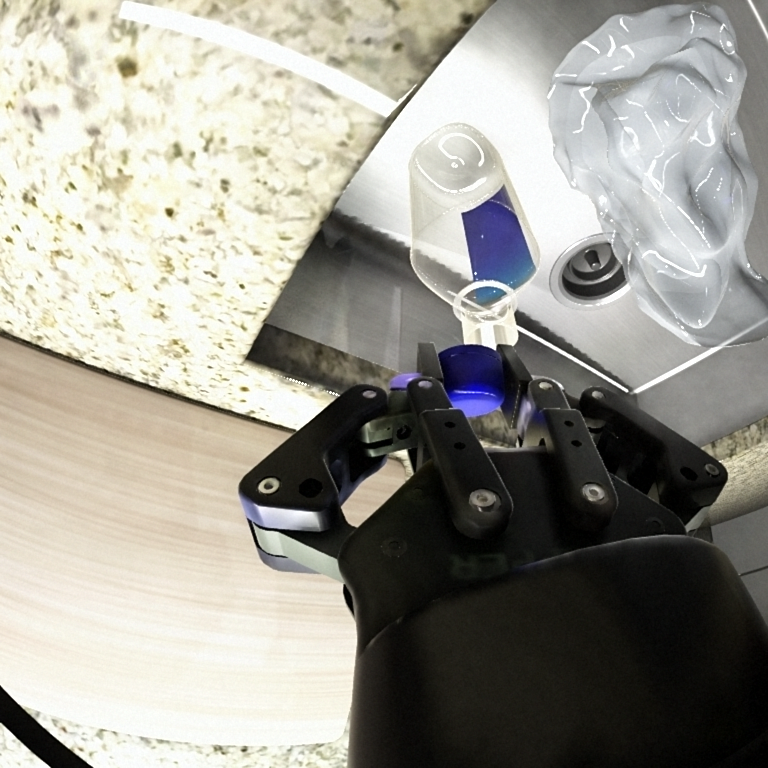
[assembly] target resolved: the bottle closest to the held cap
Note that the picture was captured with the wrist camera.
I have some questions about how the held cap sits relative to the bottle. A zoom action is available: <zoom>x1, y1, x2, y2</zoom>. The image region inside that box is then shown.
<zoom>380, 290, 550, 460</zoom>
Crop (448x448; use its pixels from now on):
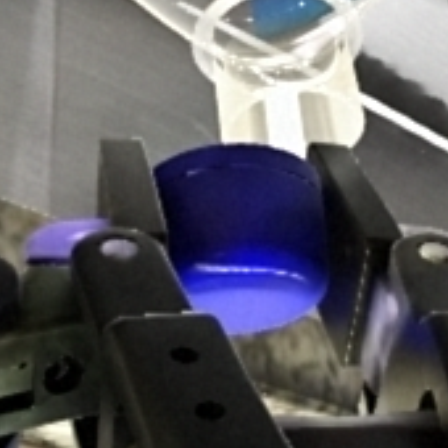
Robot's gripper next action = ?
Tilt the held cap's tail end 4° toward the camera, pivoting on its leading end. Shift the held cap 12.2 mm right and 6.3 mm away from the camera. Then slide it straight on.
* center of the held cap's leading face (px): (228, 191)
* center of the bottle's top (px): (293, 129)
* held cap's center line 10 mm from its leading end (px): (233, 246)
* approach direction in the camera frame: [0.03, -0.86, 0.51]
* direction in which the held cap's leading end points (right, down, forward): [0.02, -0.89, 0.45]
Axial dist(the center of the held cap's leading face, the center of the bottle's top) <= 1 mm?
no
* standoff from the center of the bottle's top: 15.2 mm
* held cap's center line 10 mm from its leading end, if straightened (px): (233, 244)
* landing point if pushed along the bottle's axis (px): (220, 116)
